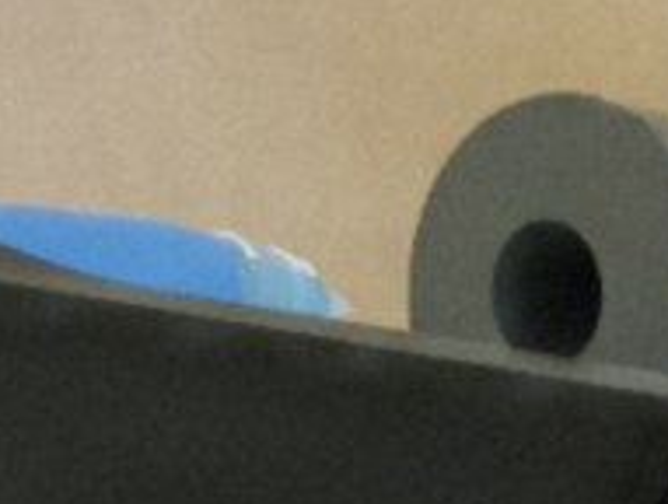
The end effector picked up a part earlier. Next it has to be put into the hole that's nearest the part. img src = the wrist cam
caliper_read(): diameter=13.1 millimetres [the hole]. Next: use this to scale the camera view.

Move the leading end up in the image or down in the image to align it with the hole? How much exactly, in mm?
up, 2.0 mm

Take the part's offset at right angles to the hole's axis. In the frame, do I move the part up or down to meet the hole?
up

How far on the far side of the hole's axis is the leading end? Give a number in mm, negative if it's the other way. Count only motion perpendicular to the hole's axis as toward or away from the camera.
6.1

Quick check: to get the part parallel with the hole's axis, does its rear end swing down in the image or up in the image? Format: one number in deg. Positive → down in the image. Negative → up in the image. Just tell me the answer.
1

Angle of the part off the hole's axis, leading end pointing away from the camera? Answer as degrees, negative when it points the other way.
10

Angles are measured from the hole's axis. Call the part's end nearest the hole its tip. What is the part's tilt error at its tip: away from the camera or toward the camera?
The tip is off by 10° away from the camera.

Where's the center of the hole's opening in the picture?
(544, 292)

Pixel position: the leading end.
(347, 306)

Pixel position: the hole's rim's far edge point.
(491, 290)

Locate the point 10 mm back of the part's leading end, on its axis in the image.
(270, 302)

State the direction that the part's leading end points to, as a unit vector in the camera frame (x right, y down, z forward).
[0.63, 0.22, 0.74]

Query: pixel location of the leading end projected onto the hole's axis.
(396, 284)

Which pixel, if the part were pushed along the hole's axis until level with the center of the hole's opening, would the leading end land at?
(495, 312)
